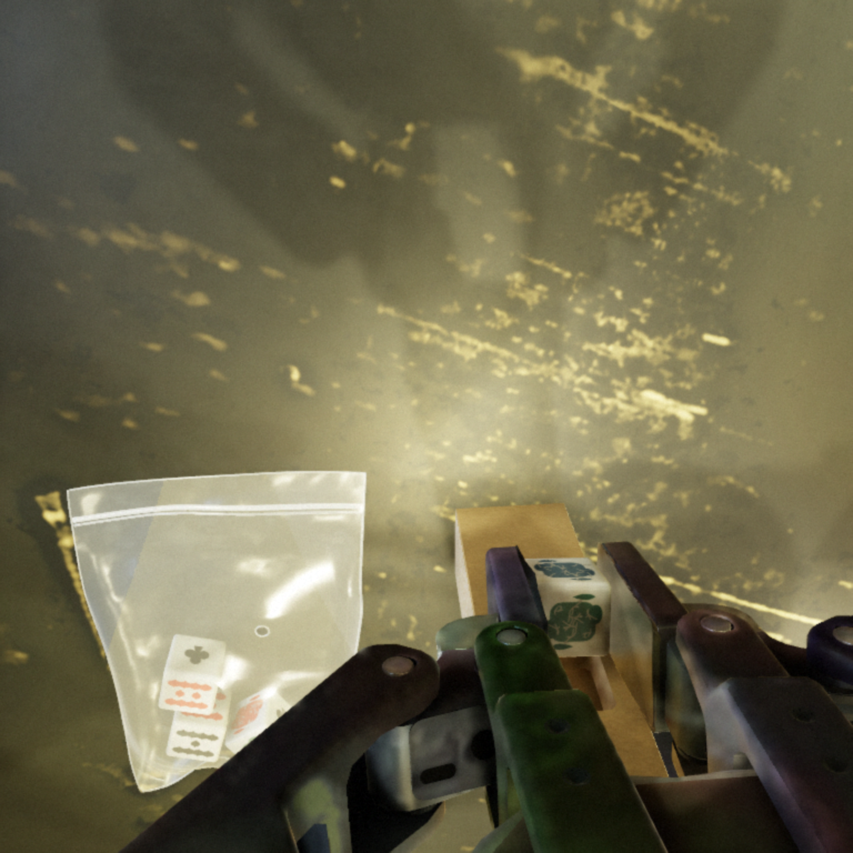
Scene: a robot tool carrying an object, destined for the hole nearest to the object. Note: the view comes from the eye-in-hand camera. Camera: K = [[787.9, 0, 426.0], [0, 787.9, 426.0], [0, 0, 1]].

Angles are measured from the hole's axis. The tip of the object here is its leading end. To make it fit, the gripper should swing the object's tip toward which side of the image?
Left
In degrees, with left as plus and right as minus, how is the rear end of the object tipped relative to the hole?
+2.6°
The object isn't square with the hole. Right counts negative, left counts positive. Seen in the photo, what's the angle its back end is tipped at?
2.6°
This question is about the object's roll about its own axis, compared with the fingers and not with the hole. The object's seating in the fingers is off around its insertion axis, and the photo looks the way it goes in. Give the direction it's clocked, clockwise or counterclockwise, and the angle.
counterclockwise, 2.2°
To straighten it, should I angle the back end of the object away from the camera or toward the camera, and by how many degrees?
Toward the camera, 18.7 degrees
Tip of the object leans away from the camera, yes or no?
No
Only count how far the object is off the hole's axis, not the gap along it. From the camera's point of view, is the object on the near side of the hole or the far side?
The far side.
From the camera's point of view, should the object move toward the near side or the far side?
Toward the near side.
